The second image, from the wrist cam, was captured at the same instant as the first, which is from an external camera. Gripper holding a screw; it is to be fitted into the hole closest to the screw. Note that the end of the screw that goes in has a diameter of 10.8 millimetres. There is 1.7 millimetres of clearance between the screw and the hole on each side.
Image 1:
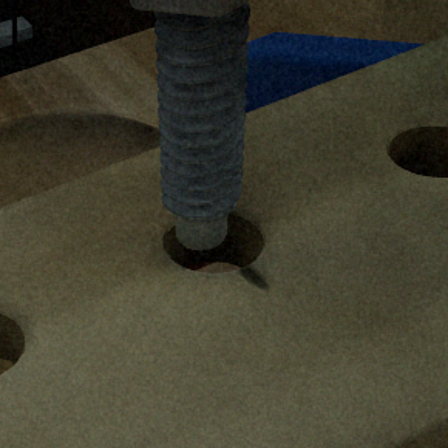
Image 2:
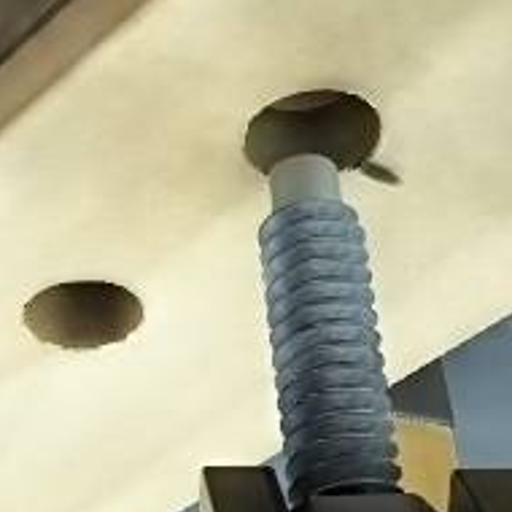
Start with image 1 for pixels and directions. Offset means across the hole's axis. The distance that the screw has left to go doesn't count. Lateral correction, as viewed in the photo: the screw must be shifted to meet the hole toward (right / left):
Right
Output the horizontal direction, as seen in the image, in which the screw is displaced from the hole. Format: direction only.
left
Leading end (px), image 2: (302, 170)
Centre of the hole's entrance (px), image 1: (213, 240)
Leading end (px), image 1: (201, 234)
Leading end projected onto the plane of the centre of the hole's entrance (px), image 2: (299, 152)
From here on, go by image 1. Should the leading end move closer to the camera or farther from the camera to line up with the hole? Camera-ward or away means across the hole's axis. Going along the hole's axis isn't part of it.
Farther
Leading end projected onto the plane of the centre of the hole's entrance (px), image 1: (200, 248)
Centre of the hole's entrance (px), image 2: (313, 137)
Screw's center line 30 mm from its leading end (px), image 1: (201, 57)
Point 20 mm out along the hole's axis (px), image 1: (219, 124)
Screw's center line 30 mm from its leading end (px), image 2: (336, 425)
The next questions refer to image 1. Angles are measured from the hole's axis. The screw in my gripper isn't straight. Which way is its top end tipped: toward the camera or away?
Toward the camera.
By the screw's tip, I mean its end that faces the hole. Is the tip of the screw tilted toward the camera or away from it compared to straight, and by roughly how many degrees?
Away from the camera, 5°
